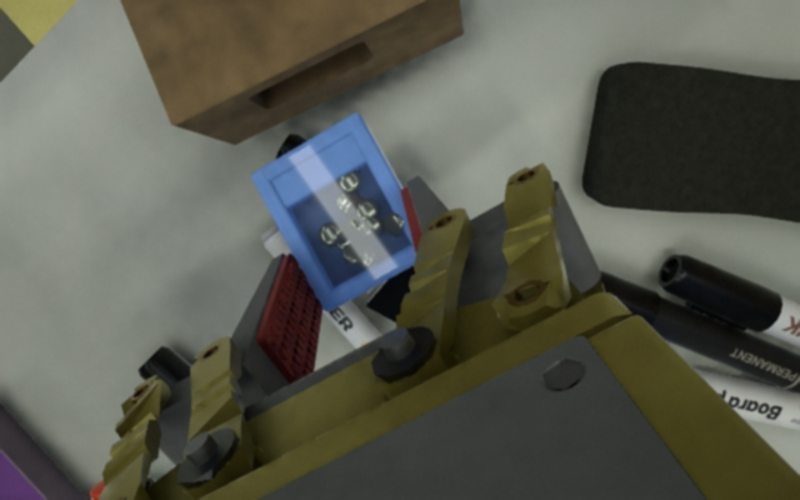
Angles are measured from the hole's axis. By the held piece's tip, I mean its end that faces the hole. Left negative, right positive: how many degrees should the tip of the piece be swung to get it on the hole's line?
6°

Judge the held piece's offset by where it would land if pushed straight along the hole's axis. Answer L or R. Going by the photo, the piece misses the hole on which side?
L
